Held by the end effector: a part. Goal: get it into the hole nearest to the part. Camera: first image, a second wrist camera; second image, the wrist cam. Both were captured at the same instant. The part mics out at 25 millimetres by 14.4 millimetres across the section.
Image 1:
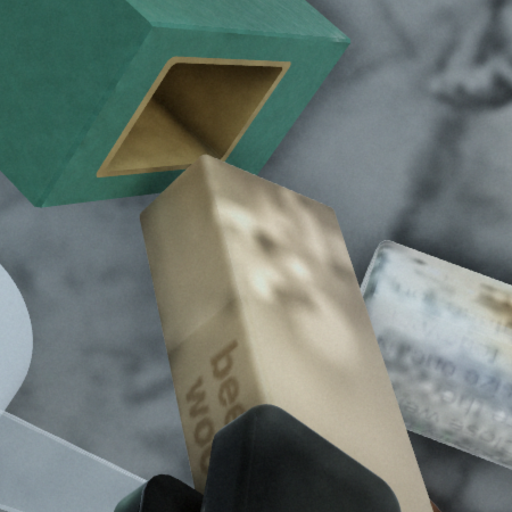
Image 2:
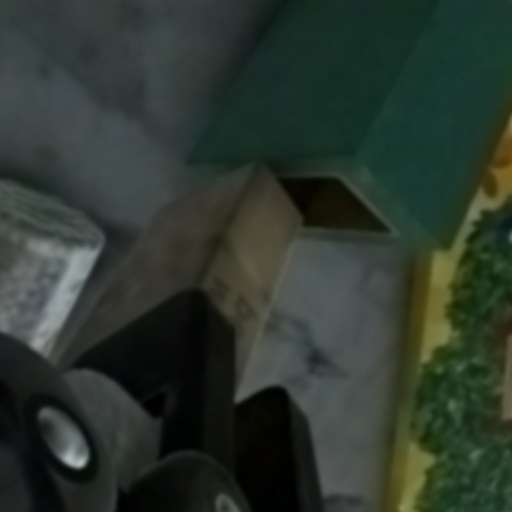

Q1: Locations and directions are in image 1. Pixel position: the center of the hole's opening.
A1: (198, 116)
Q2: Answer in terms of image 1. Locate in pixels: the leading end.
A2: (237, 209)
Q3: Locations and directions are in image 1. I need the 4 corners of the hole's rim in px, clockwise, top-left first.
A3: (173, 62), (284, 66), (219, 161), (104, 171)
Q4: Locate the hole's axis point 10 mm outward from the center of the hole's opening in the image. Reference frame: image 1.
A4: (250, 165)
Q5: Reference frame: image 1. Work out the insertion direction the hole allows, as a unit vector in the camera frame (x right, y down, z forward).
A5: [-0.67, -0.66, 0.33]
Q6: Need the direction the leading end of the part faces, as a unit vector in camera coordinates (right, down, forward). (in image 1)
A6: [-0.20, -0.78, 0.59]
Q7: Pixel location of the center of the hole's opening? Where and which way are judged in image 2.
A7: (314, 204)
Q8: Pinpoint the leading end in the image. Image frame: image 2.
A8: (230, 211)
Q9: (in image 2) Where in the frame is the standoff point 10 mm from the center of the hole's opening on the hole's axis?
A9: (289, 249)
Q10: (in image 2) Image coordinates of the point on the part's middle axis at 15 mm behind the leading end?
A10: (204, 261)
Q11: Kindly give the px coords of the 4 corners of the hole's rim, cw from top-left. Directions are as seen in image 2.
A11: (241, 178), (337, 176), (394, 233), (295, 226)
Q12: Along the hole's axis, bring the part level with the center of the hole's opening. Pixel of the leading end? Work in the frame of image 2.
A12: (252, 174)
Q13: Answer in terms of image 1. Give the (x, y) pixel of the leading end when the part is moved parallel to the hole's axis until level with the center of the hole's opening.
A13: (196, 169)
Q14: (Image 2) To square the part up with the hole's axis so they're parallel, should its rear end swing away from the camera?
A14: Yes
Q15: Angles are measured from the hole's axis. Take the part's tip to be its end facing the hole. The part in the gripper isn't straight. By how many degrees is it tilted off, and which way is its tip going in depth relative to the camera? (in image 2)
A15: 32°, tip away from the camera
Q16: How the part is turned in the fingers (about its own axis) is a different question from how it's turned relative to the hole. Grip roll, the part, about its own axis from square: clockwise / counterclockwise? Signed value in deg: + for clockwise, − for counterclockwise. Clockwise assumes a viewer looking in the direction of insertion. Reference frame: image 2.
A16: 0
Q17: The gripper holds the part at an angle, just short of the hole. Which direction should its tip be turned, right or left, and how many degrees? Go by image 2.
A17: Right, 4 degrees
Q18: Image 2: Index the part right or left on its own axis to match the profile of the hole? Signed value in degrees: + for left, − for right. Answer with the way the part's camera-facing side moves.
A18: 0
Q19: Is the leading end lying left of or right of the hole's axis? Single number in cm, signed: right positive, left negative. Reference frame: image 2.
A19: -1.30
